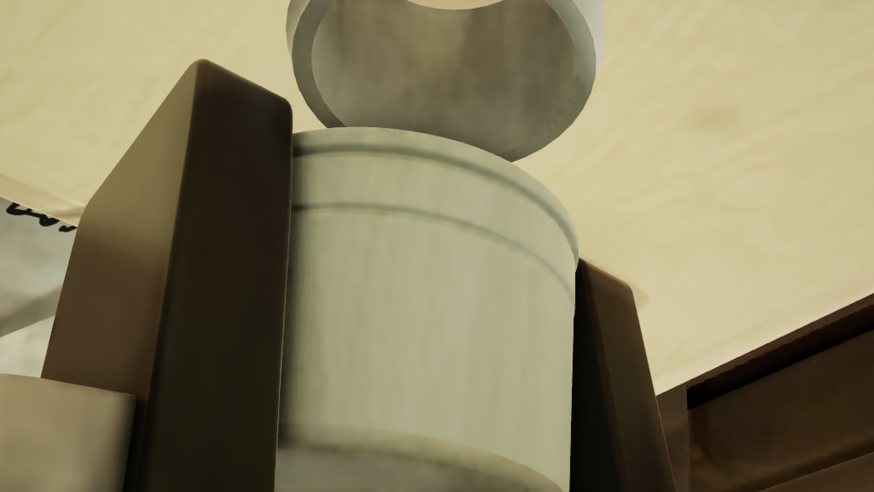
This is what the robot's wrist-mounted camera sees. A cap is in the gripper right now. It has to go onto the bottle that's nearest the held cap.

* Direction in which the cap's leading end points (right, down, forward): [0.08, -0.86, 0.50]
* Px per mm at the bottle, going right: 12.1

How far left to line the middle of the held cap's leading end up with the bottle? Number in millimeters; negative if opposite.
-3.4

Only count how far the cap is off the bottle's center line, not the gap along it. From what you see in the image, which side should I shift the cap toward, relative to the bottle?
The right
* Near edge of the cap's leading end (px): x=393, y=125
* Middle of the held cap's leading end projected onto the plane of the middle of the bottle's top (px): x=397, y=157
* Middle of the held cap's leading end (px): x=389, y=239
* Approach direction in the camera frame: [0.05, -0.81, 0.59]

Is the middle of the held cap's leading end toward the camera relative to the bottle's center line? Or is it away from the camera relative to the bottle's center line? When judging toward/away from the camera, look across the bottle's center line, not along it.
Away
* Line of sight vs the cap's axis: 60°

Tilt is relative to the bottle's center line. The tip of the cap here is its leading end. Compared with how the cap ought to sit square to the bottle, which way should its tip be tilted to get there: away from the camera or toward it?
Away from the camera

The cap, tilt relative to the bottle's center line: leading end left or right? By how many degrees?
1° right
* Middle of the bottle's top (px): x=443, y=73
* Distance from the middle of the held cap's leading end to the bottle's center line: 11.4 mm
